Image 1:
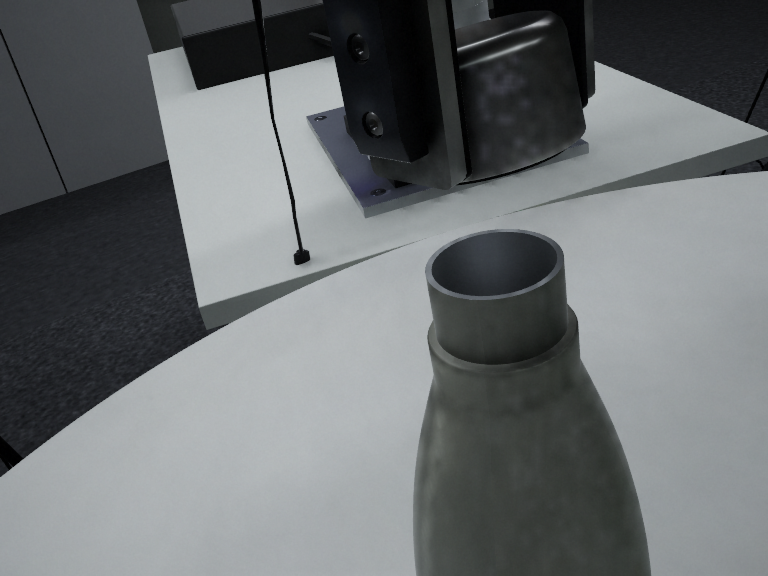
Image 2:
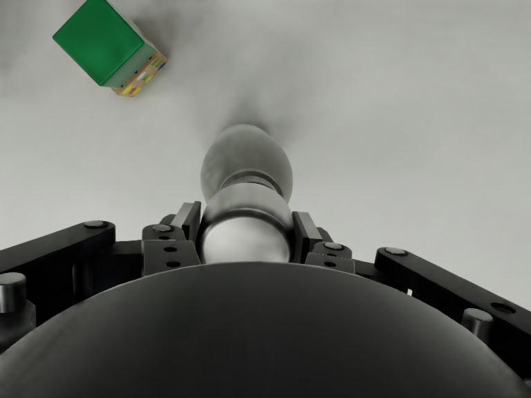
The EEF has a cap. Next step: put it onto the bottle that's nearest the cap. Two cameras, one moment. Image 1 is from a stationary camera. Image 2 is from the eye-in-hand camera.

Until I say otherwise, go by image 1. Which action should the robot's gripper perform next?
Swing the cap's tail end 7° right and 8° closer to the camera, pivoting on its leading end. Move the cap 3.2 mm left and 0.8 mm closer to the camera. Then push it straight on.
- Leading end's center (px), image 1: [495, 156]
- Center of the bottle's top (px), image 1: [493, 261]
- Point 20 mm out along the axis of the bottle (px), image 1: [483, 183]
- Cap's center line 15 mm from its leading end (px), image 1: [478, 88]
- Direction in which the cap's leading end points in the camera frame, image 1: [0.29, 0.89, 0.36]
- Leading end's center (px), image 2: [247, 223]
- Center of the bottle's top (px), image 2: [251, 213]
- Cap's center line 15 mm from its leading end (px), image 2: [246, 240]
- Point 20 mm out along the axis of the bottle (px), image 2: [252, 224]
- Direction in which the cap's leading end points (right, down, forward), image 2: [-0.02, -0.39, 0.92]
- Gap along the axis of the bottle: 25.5 mm
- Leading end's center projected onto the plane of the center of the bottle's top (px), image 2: [246, 209]
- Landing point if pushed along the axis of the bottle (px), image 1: [506, 258]
